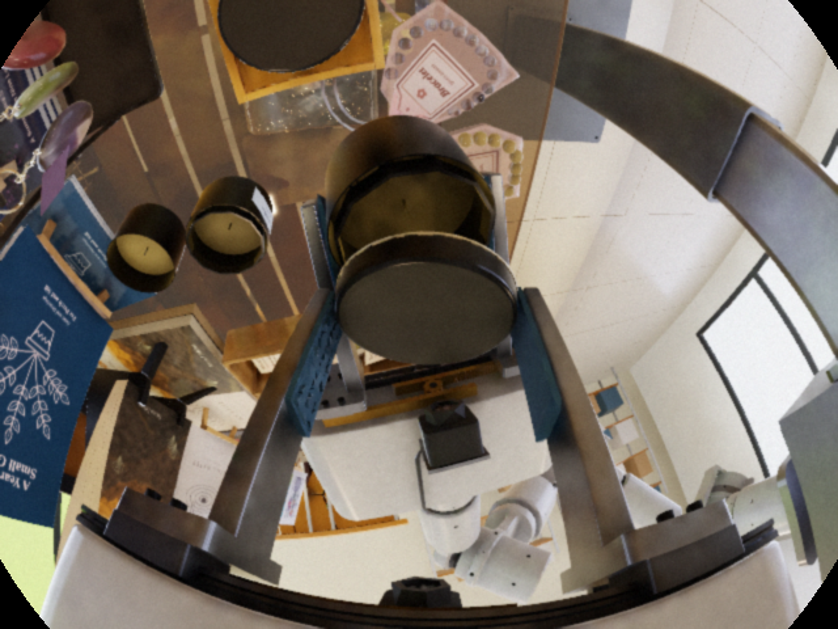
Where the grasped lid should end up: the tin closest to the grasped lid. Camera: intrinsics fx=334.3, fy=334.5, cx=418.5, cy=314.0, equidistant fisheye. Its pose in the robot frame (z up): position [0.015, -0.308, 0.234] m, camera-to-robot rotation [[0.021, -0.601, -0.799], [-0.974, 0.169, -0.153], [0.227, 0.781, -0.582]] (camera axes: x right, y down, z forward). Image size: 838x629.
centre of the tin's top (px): (417, 241)
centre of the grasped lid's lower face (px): (426, 300)
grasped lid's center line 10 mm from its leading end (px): (426, 323)
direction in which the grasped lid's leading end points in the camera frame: [0.03, -0.81, 0.58]
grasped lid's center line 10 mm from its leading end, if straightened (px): (433, 322)
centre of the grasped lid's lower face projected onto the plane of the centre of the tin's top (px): (418, 274)
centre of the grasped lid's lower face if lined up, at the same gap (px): (426, 268)
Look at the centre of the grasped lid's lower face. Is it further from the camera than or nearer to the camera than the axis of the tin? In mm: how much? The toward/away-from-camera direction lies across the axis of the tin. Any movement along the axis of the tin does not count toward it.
further, 16.9 mm
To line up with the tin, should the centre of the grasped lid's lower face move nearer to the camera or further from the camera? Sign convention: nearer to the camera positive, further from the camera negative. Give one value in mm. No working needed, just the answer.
16.9
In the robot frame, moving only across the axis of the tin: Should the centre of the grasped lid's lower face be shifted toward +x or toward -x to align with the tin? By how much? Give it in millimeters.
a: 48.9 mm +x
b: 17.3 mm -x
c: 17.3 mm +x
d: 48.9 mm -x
c
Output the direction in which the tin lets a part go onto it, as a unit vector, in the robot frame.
[0.00, 0.00, -1.00]
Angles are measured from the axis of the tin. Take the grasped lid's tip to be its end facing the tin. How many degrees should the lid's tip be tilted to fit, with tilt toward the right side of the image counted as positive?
-14.8°
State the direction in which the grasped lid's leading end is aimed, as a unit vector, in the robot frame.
[0.02, -0.26, -0.97]
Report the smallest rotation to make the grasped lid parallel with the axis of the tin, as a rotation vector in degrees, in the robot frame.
[15, 1, 0]
